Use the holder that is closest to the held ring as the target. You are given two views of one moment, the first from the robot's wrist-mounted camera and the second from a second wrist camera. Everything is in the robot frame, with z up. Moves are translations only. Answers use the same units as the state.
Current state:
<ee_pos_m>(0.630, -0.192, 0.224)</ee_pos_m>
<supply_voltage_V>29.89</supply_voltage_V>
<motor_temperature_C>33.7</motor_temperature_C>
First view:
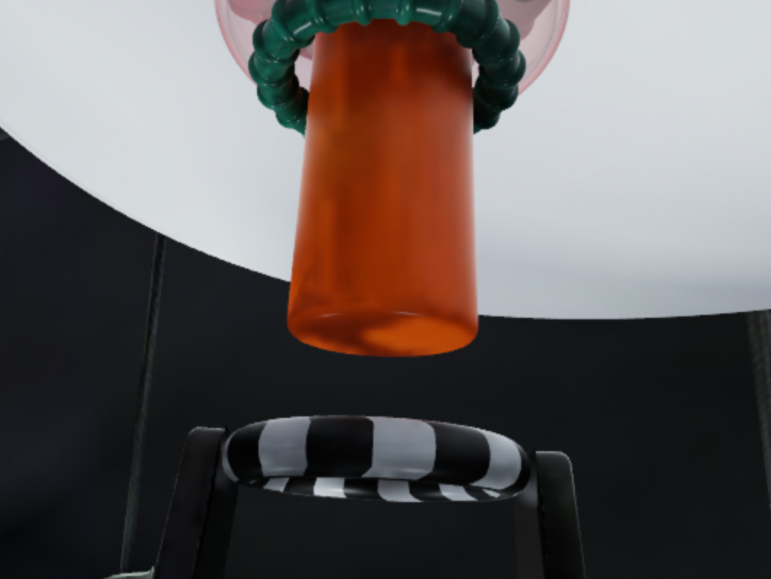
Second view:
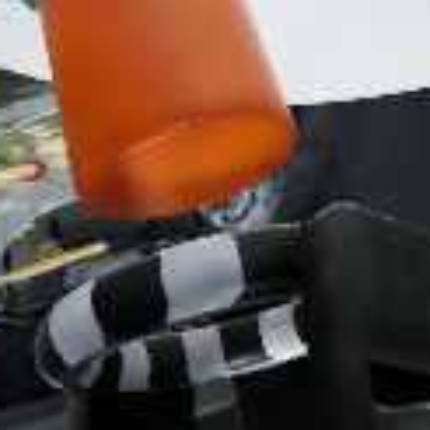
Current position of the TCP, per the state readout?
(0.630, -0.192, 0.224)
